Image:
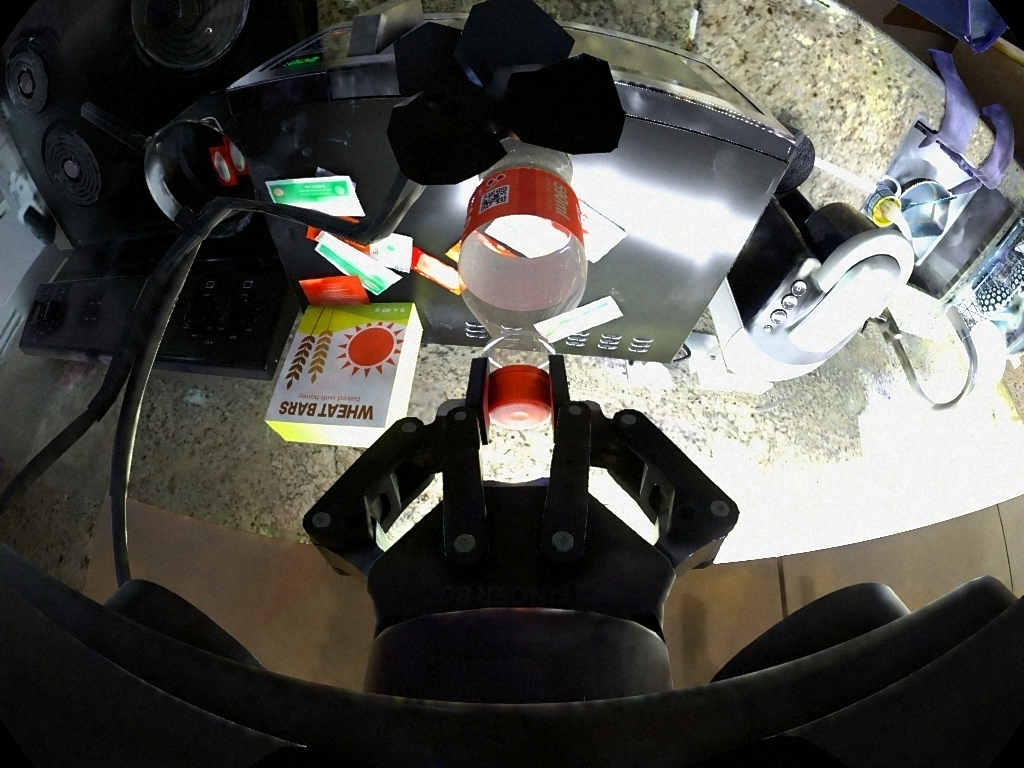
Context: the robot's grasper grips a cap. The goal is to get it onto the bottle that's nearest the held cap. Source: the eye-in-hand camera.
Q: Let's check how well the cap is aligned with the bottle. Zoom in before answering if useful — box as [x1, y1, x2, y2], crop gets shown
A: [460, 290, 610, 440]
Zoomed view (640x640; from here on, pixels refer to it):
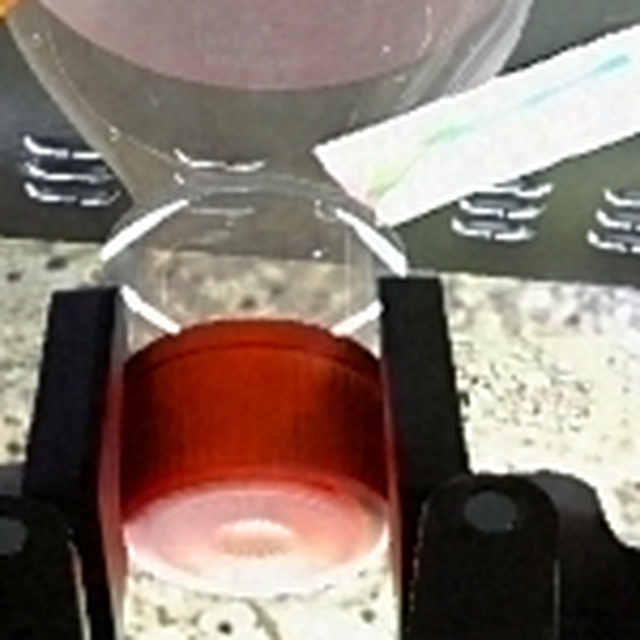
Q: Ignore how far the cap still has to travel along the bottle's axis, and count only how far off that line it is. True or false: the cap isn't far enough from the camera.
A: False
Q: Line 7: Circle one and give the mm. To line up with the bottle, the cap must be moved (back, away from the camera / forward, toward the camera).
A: Forward, toward the camera, 3.0 mm
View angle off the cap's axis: 58 degrees
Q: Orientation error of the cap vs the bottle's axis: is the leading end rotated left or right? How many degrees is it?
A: Left, 1 degree
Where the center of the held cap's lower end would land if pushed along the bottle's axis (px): (256, 297)
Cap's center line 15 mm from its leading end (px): (253, 522)
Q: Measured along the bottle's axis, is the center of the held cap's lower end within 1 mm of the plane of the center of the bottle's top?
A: No
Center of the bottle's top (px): (254, 281)
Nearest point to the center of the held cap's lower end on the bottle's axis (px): (251, 380)
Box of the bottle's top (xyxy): [102, 185, 407, 365]
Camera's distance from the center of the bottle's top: 19.4 cm
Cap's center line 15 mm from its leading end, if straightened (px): (250, 521)
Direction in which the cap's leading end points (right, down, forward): [0.01, -0.85, 0.52]
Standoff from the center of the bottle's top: 12.7 mm
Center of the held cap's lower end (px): (254, 395)
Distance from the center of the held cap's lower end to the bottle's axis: 3.0 mm
